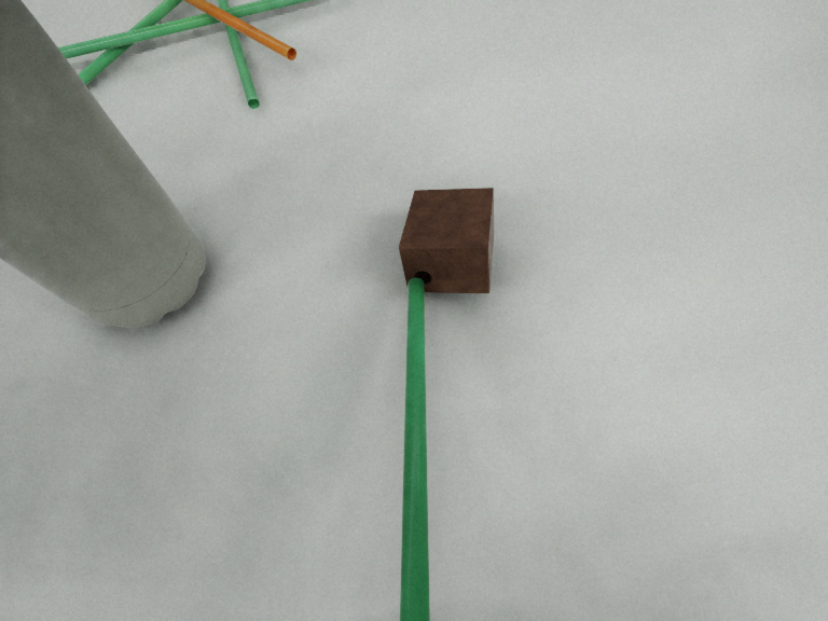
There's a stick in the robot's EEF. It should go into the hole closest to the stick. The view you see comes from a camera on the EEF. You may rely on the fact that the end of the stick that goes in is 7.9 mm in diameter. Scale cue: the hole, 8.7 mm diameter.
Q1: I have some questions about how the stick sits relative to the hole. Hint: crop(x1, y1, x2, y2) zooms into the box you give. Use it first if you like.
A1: crop(360, 230, 470, 340)
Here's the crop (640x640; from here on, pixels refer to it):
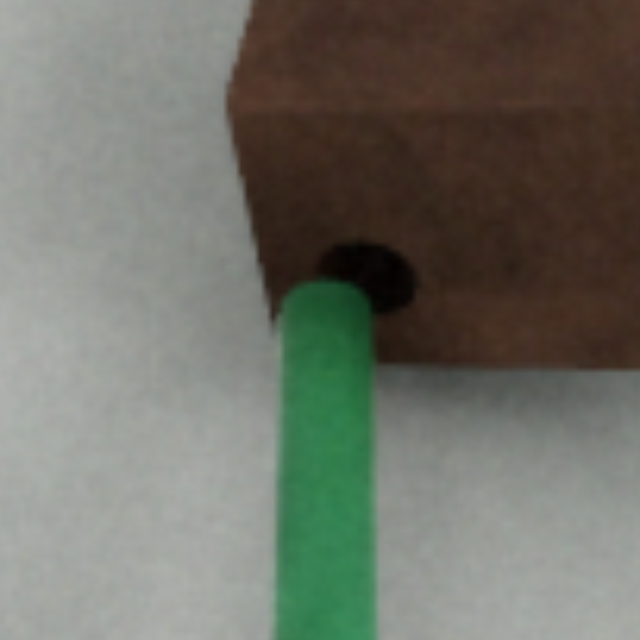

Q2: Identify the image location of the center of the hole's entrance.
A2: [365, 279]

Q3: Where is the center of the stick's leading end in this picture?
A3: [325, 316]

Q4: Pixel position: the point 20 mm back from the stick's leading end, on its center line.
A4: [325, 477]

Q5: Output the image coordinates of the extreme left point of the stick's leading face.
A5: [279, 310]

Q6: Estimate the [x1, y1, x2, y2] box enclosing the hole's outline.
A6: [313, 241, 418, 315]

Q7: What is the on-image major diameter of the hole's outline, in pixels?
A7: 105

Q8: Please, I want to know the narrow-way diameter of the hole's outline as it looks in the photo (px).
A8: 73

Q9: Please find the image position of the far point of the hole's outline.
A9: [357, 315]

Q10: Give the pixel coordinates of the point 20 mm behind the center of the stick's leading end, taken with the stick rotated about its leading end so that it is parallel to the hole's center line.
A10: [285, 496]

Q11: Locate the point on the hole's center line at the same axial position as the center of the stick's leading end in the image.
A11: [362, 293]

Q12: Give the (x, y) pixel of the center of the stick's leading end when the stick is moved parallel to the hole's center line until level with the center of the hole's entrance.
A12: [328, 302]

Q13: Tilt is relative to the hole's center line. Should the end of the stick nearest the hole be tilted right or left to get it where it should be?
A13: right

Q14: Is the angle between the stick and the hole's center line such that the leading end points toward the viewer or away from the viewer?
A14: away

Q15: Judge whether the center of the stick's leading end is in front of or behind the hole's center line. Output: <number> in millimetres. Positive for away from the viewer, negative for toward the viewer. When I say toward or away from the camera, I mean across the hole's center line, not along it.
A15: 4

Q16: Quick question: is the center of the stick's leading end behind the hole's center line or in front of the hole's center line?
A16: behind

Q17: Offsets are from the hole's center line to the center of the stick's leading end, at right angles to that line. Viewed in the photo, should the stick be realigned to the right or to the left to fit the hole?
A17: Right

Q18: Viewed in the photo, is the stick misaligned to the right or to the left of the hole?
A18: Left
